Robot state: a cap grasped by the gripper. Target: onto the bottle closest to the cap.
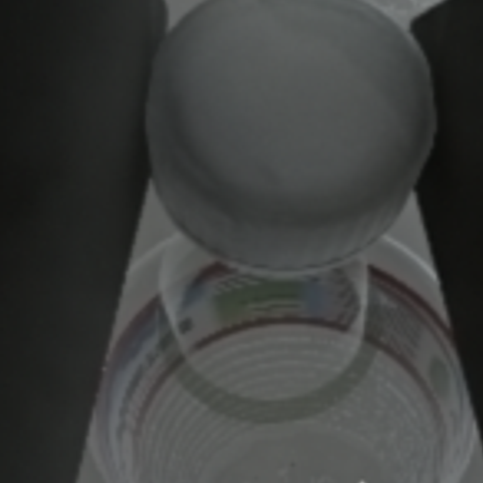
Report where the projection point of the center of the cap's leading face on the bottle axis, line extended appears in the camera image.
[254, 206]

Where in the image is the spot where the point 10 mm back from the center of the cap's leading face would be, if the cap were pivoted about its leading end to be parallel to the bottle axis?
[278, 97]

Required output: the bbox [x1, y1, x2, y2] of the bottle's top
[155, 223, 384, 420]

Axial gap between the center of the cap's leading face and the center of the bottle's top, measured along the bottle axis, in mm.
29.9 mm

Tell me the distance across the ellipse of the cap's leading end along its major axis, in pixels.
265 px

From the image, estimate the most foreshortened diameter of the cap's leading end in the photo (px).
231 px

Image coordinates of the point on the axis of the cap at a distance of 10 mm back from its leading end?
[289, 109]

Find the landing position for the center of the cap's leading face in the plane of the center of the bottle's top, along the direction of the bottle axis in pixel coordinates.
[290, 271]

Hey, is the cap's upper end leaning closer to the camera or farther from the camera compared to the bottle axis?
Closer

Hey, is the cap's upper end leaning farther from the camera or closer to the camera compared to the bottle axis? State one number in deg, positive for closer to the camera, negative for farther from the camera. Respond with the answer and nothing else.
9

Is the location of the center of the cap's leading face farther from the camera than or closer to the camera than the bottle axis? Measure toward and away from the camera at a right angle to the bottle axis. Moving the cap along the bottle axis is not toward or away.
Farther

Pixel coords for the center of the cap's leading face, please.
[282, 152]

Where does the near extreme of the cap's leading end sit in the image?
[293, 277]

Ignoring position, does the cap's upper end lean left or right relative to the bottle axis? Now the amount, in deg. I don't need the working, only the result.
Right, 6°

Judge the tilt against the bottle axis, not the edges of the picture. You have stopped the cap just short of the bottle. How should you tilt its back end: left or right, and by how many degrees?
Left, 6°
